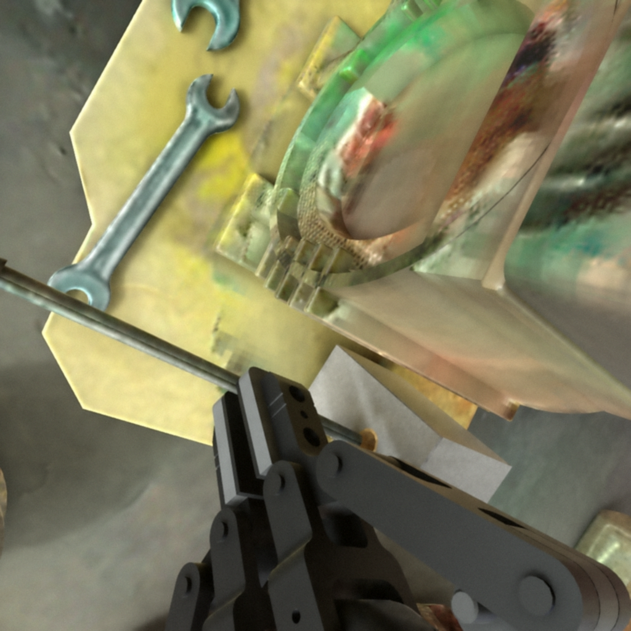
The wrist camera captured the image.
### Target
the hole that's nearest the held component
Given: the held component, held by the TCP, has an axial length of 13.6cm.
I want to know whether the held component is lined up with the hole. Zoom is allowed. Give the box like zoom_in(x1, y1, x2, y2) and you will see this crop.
zoom_in(300, 400, 400, 500)
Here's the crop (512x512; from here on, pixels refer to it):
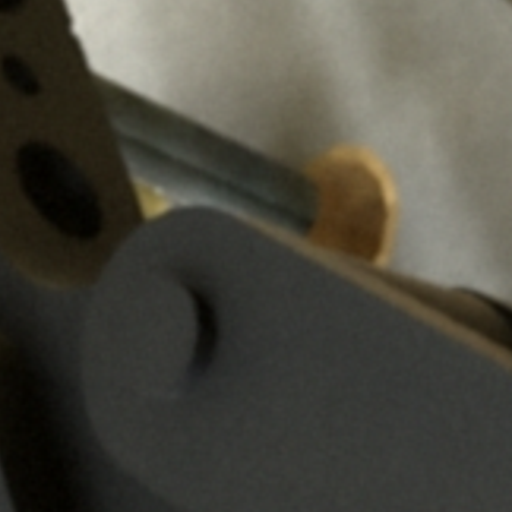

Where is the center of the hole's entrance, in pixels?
(336, 227)

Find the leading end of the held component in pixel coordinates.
(293, 209)

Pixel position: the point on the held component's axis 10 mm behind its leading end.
(203, 167)

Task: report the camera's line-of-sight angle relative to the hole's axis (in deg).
45

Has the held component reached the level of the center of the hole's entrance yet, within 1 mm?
yes

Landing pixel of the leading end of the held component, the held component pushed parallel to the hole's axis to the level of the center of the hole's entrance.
(295, 209)

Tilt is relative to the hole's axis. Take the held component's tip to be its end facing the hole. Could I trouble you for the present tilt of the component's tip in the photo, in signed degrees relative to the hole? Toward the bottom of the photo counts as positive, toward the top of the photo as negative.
+4°

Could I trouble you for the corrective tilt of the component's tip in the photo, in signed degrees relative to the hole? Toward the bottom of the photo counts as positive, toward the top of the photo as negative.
-4°

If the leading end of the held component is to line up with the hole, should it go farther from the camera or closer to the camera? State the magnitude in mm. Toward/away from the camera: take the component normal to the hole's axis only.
4.8 mm closer

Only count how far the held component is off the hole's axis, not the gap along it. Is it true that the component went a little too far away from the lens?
Yes
